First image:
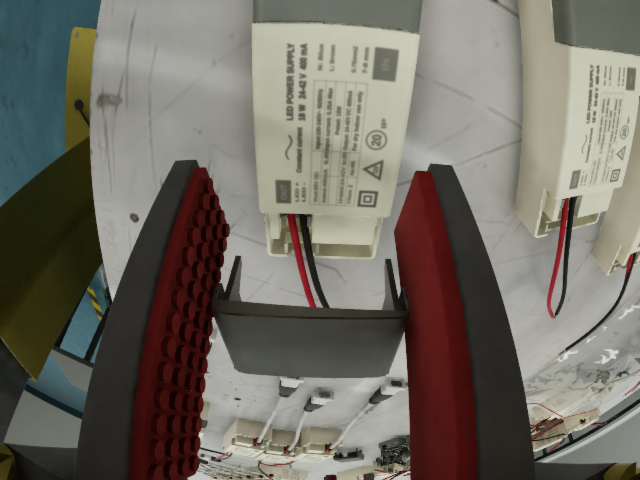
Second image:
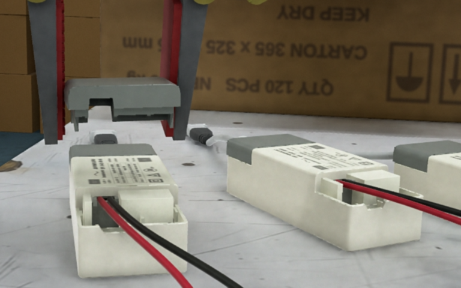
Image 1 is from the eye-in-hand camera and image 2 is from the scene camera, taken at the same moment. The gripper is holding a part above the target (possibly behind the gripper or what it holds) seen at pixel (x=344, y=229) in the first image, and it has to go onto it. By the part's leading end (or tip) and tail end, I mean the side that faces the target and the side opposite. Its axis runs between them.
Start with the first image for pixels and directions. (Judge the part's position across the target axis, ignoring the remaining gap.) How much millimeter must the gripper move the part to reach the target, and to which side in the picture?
9 mm to the right
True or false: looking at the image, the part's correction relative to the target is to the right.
True
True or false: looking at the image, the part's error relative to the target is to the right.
False
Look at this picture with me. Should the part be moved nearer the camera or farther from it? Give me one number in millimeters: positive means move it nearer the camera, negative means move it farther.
-1 mm
